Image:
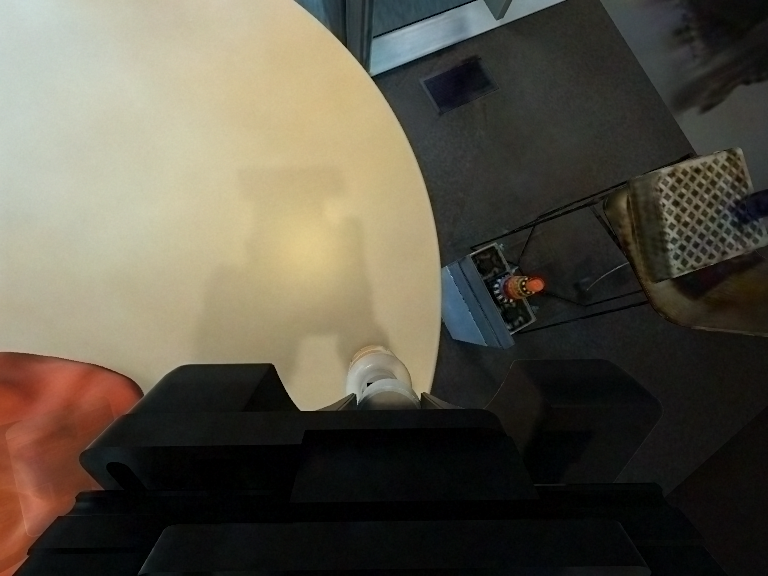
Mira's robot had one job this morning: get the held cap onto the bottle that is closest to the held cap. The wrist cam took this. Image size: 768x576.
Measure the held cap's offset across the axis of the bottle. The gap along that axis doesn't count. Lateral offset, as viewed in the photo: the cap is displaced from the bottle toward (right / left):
Right
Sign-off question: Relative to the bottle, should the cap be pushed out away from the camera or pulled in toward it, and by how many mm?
Out away from the camera, 1.7 mm
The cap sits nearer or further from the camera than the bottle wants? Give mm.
Nearer, 1.7 mm.
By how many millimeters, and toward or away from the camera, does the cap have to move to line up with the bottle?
1.7 mm away from the camera.
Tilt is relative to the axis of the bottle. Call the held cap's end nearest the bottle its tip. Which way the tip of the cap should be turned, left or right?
It should be turned to the left.
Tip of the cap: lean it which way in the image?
Left
